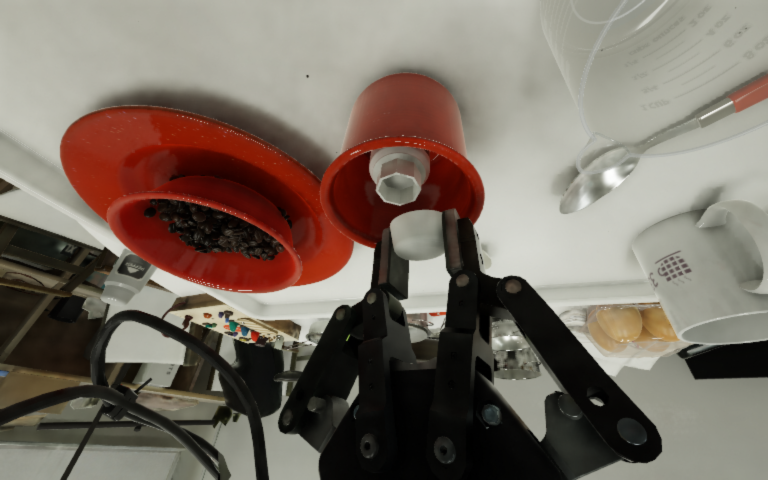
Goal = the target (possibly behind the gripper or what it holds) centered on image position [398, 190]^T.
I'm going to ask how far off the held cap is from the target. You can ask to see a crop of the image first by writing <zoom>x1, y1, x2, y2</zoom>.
<zoom>360, 140, 520, 300</zoom>
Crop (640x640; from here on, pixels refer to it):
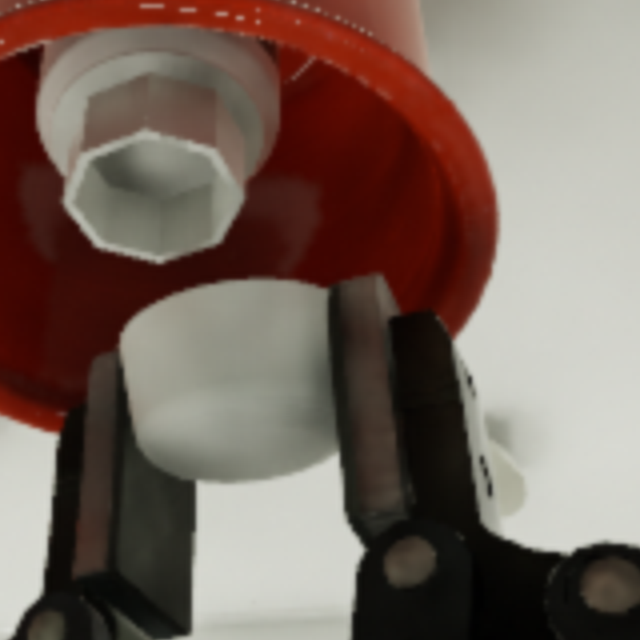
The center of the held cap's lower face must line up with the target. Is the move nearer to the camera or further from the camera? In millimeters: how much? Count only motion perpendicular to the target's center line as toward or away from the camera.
Nearer, 5 mm
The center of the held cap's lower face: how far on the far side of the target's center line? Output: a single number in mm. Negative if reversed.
5
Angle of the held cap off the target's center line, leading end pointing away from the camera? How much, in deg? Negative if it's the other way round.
-12.1
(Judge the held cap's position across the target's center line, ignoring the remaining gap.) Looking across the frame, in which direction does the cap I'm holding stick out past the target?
To the right.
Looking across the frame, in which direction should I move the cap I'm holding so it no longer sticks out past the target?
To the left.
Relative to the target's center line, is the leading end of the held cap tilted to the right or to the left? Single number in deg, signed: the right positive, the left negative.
-6.7
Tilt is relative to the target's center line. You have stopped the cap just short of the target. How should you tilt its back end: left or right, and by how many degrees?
Left, 6.7°
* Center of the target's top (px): (154, 200)
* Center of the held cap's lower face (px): (236, 337)
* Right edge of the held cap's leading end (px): (353, 328)
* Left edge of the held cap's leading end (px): (119, 347)
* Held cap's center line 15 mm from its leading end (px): (247, 439)
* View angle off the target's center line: 44.5°
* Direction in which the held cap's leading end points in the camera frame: [-0.06, -0.91, 0.40]
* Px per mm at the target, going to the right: 6.9
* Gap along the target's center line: 21 mm
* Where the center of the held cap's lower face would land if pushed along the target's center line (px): (236, 227)
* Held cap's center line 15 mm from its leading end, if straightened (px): (235, 428)
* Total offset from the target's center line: 13 mm
